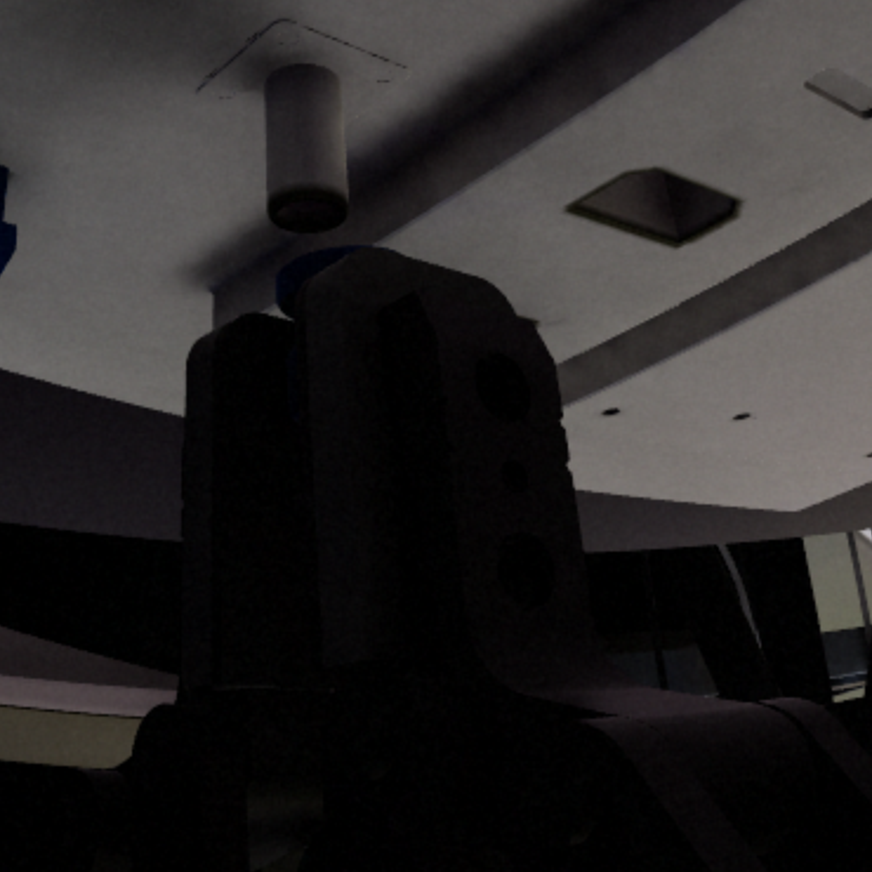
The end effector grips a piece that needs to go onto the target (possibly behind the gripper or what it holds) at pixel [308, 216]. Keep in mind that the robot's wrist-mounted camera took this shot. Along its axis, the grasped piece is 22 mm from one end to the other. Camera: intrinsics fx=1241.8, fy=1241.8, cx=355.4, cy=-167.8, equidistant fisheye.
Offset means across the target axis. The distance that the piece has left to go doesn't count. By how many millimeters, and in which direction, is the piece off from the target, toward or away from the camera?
1 mm away from the camera
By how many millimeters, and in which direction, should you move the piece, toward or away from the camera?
1 mm toward the camera
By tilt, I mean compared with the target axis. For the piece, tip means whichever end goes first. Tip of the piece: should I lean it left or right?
Right.
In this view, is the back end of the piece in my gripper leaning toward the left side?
No
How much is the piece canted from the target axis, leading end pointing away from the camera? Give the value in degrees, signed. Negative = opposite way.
-3
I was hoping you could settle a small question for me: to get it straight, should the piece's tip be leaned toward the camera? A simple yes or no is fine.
No
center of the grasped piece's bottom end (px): (344, 271)
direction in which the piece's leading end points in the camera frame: [-0.09, -0.73, 0.68]
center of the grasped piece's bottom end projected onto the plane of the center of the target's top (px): (342, 219)
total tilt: 4°
